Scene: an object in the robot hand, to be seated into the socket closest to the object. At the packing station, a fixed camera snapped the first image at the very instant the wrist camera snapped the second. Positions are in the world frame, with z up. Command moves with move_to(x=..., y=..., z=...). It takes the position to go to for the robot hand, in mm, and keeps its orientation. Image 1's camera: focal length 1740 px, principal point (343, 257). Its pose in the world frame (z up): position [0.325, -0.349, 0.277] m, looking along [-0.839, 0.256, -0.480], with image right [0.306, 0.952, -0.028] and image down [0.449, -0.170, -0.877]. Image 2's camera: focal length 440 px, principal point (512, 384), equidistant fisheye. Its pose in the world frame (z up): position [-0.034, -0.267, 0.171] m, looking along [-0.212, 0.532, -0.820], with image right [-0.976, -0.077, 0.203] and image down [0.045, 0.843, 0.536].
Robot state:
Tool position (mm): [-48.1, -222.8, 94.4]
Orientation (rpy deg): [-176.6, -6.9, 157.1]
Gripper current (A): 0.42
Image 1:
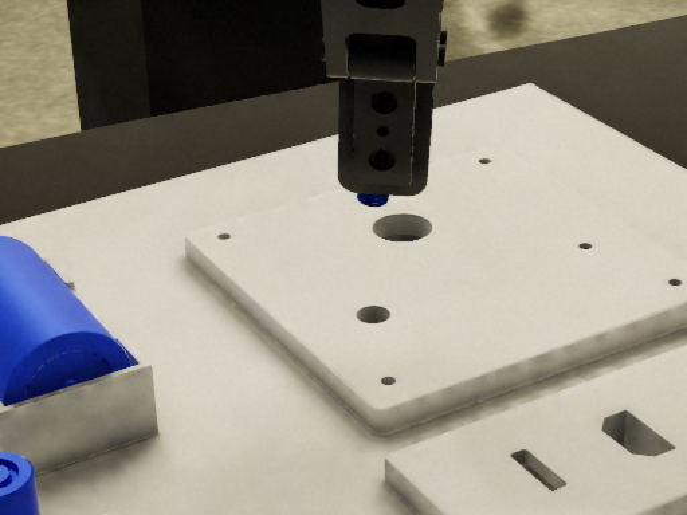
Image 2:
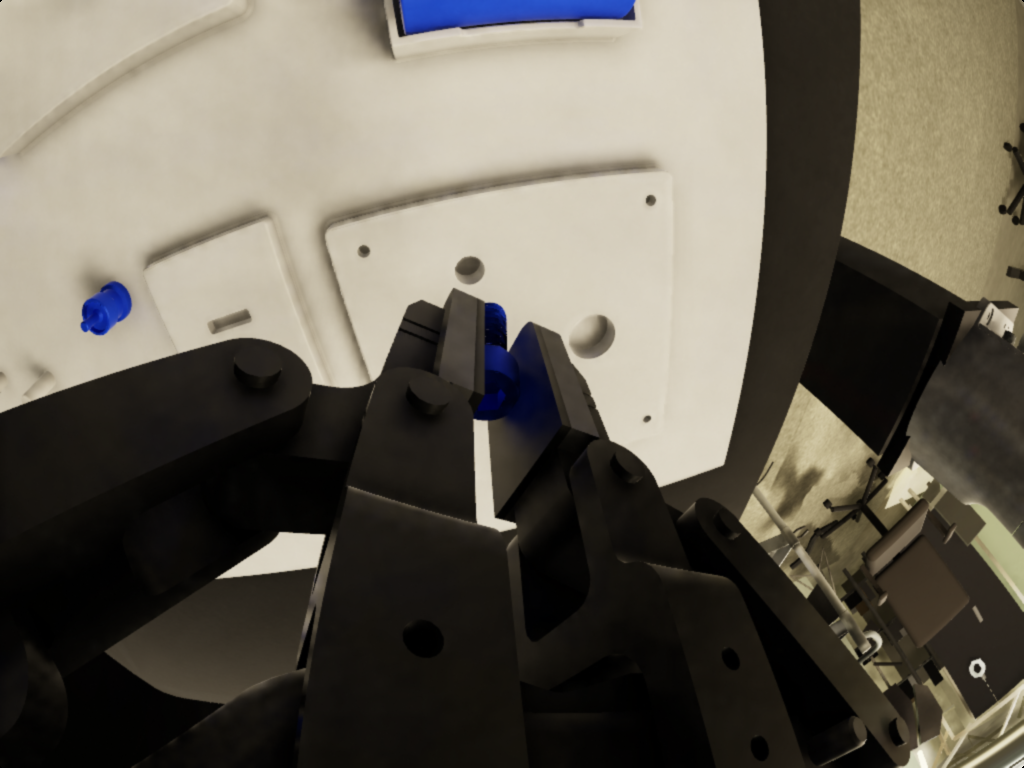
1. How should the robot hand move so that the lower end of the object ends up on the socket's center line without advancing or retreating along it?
move_to(x=-47.4, y=-223.5, z=94.4)
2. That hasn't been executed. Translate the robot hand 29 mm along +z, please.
move_to(x=-48.1, y=-222.8, z=123.4)
